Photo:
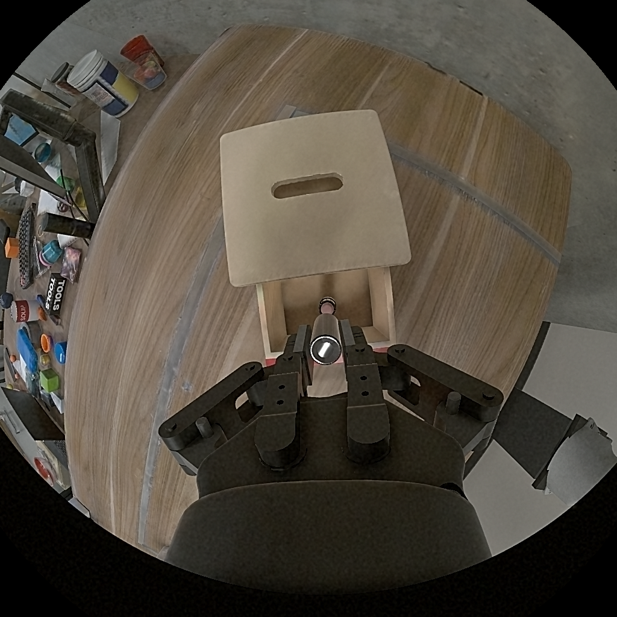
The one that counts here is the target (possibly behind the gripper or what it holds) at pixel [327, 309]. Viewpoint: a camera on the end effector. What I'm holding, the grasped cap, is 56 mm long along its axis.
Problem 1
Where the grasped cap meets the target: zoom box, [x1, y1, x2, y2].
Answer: [290, 270, 390, 370]
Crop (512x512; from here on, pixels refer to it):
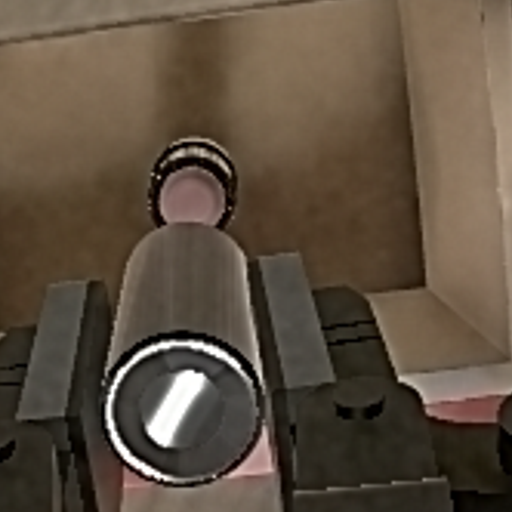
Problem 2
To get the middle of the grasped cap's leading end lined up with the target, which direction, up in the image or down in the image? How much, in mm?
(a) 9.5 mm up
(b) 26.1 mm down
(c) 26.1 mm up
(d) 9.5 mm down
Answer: a
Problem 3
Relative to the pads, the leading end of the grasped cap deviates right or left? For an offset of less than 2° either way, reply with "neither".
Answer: neither
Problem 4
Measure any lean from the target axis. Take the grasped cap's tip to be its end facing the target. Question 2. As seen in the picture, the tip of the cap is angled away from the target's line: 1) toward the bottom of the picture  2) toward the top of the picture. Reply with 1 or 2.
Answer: 2
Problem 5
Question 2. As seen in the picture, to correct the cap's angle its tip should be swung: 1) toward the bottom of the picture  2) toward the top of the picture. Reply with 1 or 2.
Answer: 1
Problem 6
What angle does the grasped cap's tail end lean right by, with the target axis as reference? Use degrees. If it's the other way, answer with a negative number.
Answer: 0.7
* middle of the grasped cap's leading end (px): [187, 282]
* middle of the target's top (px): [191, 202]
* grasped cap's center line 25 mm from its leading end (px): [185, 330]
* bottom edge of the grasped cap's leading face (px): [186, 342]
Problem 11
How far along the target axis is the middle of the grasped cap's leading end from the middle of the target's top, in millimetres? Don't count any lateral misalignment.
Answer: Hard to tell from nearly end-on: probably 17 to 42 mm. A side view would help.
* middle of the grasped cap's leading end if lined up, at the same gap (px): [187, 218]
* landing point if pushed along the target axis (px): [191, 256]
